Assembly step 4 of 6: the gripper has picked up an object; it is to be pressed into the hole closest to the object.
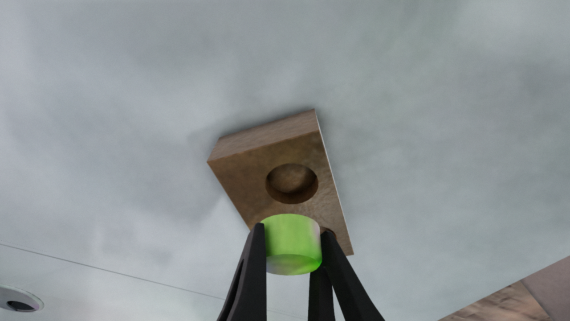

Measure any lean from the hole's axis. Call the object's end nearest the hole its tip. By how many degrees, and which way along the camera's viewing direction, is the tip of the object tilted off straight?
13° toward the camera
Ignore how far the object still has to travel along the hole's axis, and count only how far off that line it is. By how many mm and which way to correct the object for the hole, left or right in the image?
1.8 mm right
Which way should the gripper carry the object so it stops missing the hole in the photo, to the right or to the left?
It should carry it to the right.
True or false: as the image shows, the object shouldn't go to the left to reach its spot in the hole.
True
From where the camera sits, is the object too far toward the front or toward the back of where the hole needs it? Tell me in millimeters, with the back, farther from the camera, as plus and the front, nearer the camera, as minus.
+4.6 mm
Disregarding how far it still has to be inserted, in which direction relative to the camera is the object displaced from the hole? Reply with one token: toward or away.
away
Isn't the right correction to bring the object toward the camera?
Yes
